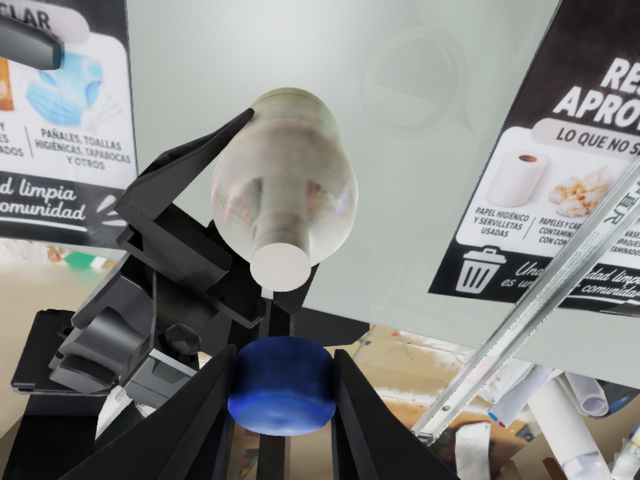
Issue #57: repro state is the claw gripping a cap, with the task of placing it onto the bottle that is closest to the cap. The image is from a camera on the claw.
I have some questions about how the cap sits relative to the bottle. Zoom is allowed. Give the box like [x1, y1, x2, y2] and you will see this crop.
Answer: [130, 210, 400, 480]
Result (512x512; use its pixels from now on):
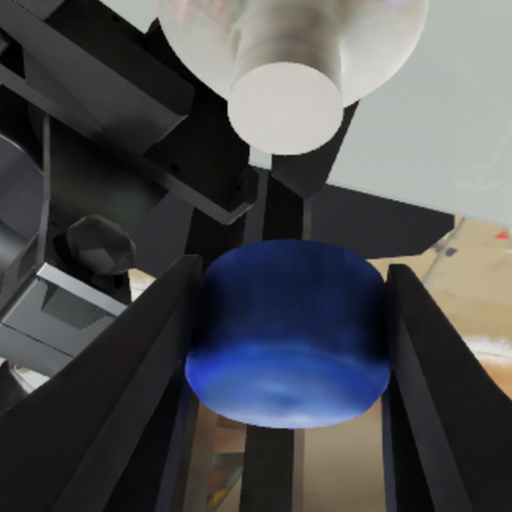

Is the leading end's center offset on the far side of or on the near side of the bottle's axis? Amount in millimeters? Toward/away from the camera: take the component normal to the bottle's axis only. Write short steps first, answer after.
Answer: Leading end at [294, 291], bottle at [285, 110]
Gap along the axis ≈ 44.9 mm
Pushed straight on, it lands at [301, 115]
Its miss has a component of 3.8 px to the far side
Scale that way ≈ 3.82 px/mm
Offset = 3.8 / 3.82 = 1.0 mm
Final answer: Far side, 1.0 mm

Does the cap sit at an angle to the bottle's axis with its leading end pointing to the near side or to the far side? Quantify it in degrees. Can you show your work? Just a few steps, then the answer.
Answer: Leading end at [294, 291]
10 mm back along its center line: [289, 355]
If it were straight, that would be at [292, 349]
The difference has a component of 6.7 px to the far side
At about 4.32 px/mm, that's 6.7 / 4.32 = 1.6 mm
Its rear end leans asin(1.6 / 10) = 9° that way, so its leading end points to the near side
Final answer: Near side, 9°

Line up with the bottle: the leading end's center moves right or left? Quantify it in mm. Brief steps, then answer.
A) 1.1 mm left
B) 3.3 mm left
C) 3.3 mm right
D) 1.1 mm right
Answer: Leading end at [294, 291], bottle at [285, 110]
Gap along the axis ≈ 44.9 mm
Pushed straight on, it lands at [301, 115]
Its miss has a component of 16.0 px right
Scale that way ≈ 4.78 px/mm
Offset = 16.0 / 4.78 = 3.3 mm
Final answer: B

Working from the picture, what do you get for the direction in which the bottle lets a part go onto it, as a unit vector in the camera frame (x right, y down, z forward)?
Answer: [-0.05, -0.53, 0.85]

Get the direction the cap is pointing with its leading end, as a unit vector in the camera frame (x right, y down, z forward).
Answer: [-0.01, -0.65, 0.76]

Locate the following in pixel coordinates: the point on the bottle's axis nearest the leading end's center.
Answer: [272, 286]
